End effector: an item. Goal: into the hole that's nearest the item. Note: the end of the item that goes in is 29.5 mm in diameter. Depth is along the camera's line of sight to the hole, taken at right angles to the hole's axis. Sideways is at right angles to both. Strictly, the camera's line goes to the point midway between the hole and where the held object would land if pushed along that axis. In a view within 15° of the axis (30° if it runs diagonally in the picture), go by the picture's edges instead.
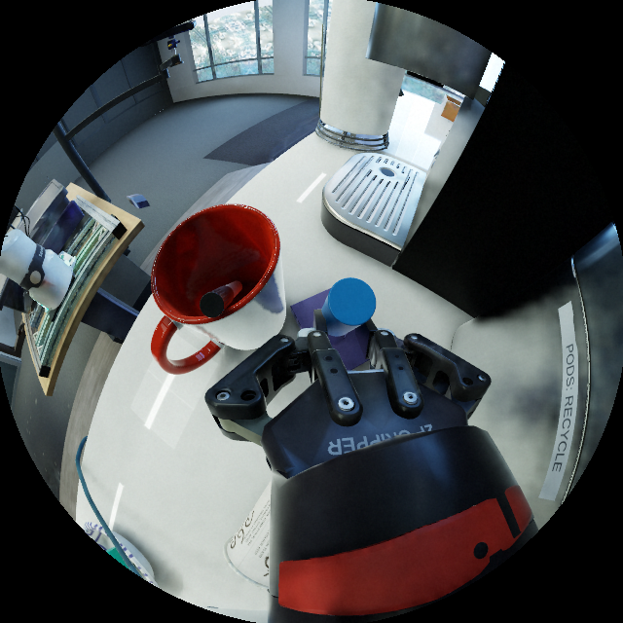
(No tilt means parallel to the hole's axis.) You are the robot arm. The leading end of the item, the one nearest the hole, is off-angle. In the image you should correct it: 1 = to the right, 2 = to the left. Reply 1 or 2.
1

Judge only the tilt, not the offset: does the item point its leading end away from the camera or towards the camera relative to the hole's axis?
Away

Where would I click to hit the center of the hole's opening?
[331, 328]

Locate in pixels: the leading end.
[336, 319]

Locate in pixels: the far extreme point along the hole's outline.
[337, 315]

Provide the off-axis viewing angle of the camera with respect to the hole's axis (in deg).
17

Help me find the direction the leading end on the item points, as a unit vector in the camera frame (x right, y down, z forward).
[-0.05, 0.21, 0.98]

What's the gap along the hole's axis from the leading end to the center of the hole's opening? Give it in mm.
Unclear from this far: roughly 4 to 25 mm. A closer look would help.

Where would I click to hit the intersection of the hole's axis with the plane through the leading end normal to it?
[334, 321]

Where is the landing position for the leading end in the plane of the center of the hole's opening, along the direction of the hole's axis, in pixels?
[332, 326]

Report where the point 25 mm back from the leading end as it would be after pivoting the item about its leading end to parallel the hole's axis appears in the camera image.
[341, 308]
